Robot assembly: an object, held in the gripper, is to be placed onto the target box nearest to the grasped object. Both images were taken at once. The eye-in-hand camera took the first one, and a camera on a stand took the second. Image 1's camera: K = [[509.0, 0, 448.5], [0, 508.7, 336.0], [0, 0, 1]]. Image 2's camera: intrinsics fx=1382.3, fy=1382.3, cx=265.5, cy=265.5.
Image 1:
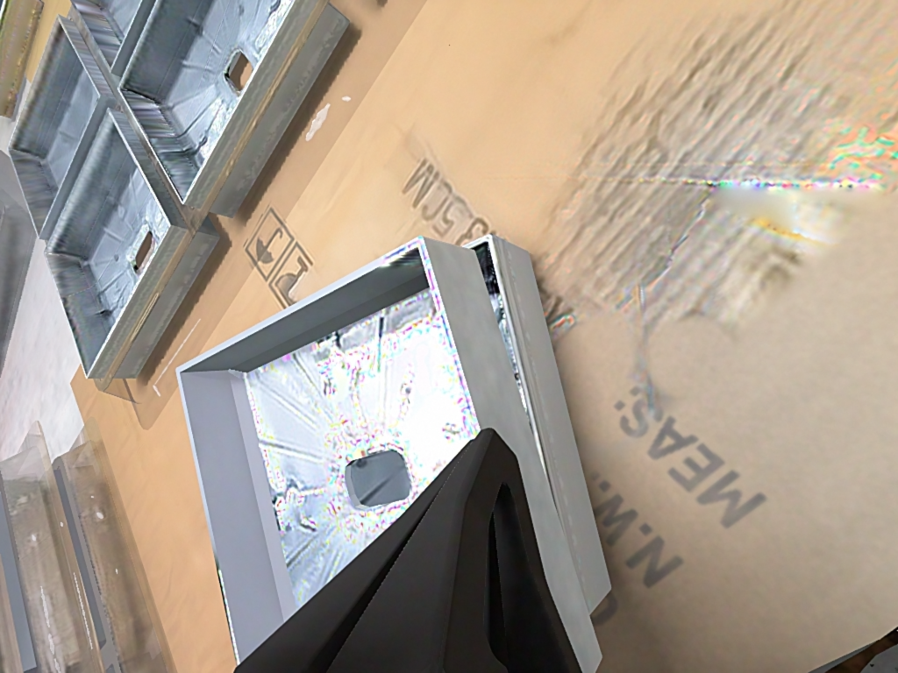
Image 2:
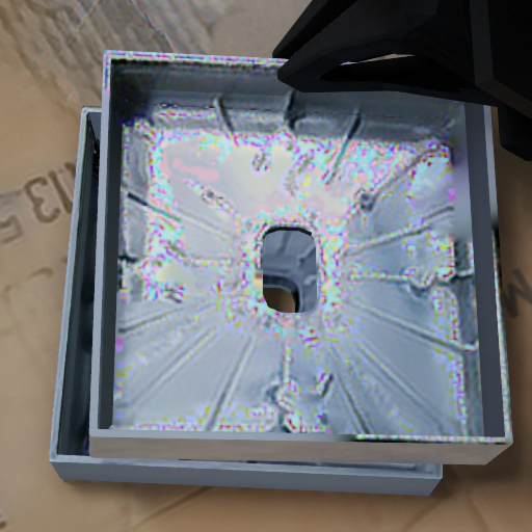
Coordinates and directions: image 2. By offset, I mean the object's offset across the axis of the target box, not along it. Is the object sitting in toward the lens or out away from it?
out

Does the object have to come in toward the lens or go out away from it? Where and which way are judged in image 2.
in

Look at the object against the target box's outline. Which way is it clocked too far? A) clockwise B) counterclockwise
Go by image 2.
B

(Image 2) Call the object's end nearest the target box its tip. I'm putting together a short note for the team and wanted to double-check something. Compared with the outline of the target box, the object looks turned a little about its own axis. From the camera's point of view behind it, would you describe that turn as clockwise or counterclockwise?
Counterclockwise

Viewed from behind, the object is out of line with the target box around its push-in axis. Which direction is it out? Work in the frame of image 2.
Counterclockwise

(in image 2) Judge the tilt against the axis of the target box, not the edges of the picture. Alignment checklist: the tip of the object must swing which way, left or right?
right

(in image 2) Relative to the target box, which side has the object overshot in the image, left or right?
Right

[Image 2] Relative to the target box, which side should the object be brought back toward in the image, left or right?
Left

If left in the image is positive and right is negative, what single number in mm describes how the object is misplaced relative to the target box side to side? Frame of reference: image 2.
-11.7 mm
